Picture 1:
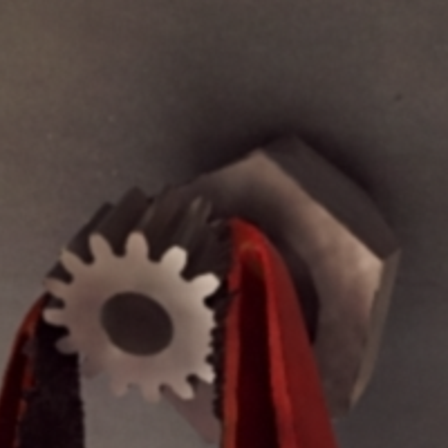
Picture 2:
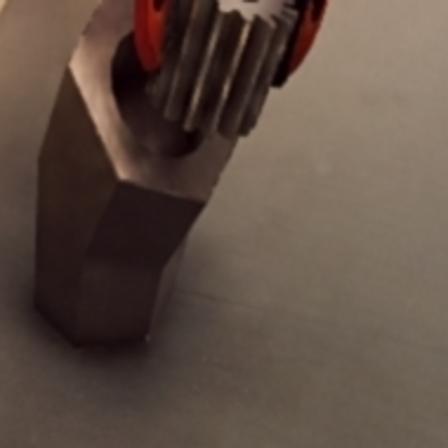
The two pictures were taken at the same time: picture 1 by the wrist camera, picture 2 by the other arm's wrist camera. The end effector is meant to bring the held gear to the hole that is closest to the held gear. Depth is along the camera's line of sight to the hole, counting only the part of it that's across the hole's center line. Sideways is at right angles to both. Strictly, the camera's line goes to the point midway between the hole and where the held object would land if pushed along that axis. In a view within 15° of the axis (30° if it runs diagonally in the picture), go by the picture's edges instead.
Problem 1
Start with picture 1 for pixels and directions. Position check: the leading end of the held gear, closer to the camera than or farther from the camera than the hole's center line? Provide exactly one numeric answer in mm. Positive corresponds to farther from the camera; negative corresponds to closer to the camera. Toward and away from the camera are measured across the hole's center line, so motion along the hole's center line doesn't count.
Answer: 8.0
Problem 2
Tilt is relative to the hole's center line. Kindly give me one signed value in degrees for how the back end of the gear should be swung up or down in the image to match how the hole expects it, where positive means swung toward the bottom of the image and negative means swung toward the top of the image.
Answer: -24°
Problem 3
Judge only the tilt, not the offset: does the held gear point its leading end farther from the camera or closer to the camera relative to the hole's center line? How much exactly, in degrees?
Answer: 5 degrees farther
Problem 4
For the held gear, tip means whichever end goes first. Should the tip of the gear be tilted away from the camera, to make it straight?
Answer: No
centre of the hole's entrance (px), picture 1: (234, 307)
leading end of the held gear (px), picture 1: (167, 266)
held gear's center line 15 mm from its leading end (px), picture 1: (149, 299)
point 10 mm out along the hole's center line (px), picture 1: (218, 314)
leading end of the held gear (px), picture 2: (200, 107)
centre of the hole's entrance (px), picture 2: (162, 93)
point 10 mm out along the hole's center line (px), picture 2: (177, 62)
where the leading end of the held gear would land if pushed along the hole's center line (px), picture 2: (181, 141)
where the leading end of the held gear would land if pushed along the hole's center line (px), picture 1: (189, 261)
